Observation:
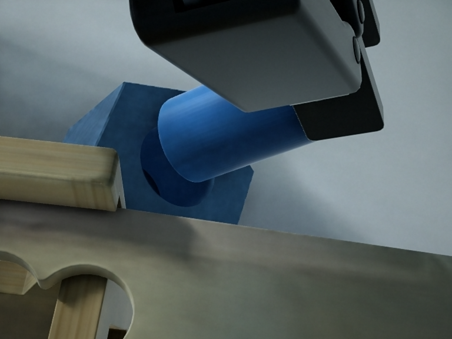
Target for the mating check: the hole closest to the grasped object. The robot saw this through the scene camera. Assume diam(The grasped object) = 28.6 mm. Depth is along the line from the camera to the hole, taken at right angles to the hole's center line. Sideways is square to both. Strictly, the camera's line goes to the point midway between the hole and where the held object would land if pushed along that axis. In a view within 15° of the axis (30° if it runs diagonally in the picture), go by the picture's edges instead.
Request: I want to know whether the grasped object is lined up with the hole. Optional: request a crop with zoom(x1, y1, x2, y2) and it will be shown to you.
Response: zoom(80, 10, 350, 280)
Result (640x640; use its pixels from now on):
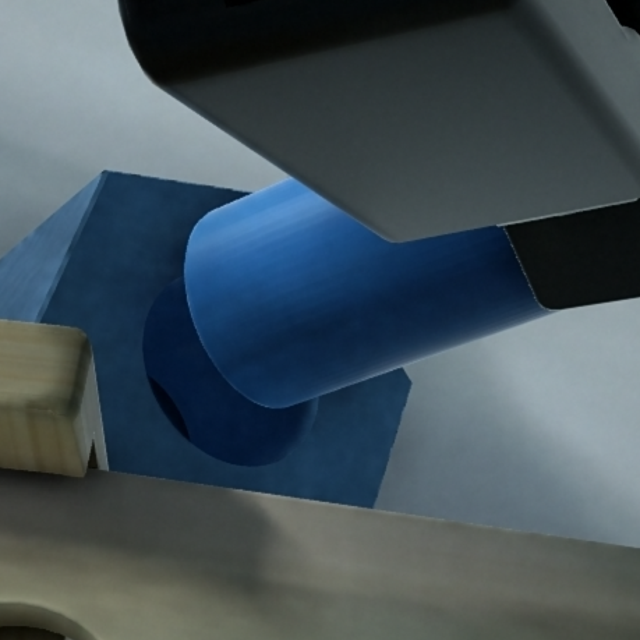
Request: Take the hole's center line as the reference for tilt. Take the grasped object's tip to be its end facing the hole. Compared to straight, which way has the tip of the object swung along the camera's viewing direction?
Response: Toward the camera
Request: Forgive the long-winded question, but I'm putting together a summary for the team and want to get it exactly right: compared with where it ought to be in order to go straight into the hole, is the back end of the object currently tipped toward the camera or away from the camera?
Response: Away
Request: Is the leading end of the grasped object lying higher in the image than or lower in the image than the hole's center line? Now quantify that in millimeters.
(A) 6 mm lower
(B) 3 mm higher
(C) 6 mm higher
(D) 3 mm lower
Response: C
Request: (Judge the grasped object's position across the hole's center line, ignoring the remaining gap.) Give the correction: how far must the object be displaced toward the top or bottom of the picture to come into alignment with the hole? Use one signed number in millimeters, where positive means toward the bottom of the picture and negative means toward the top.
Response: +6 mm
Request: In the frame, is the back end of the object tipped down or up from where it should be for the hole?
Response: down
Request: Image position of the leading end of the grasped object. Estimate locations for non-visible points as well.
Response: (246, 310)
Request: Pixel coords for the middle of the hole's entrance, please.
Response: (233, 366)
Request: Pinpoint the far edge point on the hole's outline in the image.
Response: (297, 324)
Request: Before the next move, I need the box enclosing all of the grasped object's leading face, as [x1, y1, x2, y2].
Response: [179, 211, 308, 410]
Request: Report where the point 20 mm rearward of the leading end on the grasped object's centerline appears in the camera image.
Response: (367, 263)
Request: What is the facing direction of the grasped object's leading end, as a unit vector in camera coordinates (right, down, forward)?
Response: [-0.82, 0.29, 0.50]
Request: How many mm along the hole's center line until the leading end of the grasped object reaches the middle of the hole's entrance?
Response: 8 mm
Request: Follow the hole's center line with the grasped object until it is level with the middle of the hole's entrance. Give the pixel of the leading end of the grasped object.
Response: (214, 332)
